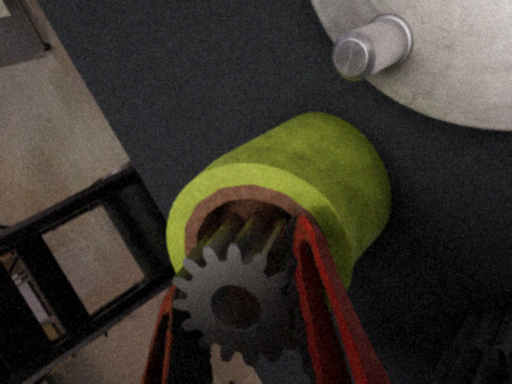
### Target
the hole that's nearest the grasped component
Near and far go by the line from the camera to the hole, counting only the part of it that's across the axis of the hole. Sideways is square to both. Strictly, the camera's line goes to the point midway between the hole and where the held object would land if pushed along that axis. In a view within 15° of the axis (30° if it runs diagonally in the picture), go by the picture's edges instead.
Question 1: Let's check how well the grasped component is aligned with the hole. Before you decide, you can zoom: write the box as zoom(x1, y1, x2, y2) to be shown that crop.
zoom(110, 124, 370, 384)
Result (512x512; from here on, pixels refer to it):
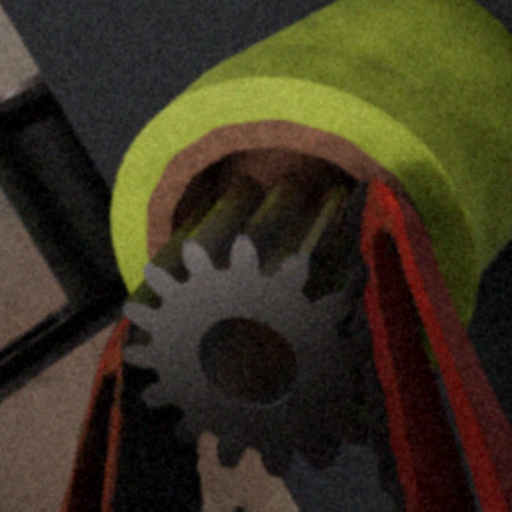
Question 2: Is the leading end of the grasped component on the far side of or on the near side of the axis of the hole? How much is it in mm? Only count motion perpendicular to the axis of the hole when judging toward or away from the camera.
2 mm to the far side
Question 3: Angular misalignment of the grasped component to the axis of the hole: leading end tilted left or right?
Right
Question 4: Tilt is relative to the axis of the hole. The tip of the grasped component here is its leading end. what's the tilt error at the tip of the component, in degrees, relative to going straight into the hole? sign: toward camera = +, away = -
-2.1°
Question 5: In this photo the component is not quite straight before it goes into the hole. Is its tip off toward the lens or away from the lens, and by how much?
Away from the lens, 2.1°
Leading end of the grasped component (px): [294, 280]
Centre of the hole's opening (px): [284, 258]
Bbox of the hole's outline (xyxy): [171, 147, 404, 359]
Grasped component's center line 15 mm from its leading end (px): [268, 326]
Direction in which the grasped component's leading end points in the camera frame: [0.28, -0.33, 0.90]
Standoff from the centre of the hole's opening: 2 mm
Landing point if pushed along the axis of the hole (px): [296, 275]
